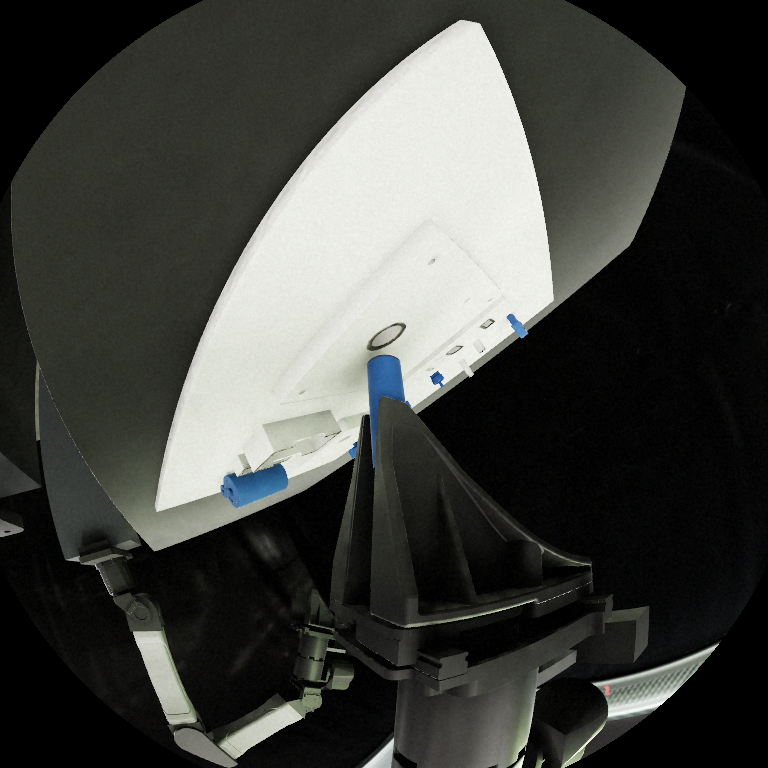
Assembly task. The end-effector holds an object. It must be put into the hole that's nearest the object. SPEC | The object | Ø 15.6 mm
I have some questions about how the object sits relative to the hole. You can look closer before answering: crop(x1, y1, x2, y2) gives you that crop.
crop(320, 300, 430, 410)
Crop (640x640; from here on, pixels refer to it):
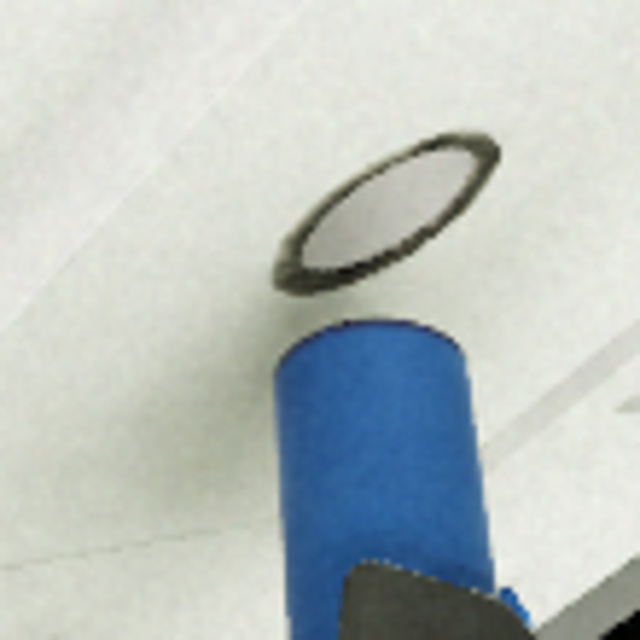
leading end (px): (370, 371)
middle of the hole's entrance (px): (390, 214)
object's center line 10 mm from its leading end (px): (380, 479)
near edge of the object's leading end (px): (347, 316)
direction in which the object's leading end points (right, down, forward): [-0.08, -0.86, 0.50]
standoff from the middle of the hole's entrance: 12.2 mm
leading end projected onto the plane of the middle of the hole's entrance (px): (295, 251)
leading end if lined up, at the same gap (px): (466, 330)
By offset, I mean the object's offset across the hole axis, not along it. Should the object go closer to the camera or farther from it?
Farther
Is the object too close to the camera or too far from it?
Too close
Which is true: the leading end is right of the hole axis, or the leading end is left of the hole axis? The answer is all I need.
left
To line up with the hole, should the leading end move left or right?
right
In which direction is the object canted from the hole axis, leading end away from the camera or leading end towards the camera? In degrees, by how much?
20° away
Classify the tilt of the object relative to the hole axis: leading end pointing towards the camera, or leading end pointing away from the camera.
away
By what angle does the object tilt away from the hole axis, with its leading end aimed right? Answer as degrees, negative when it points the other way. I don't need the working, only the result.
+21
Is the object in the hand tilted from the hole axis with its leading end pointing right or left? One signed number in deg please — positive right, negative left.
+21
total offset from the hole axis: 9.4 mm
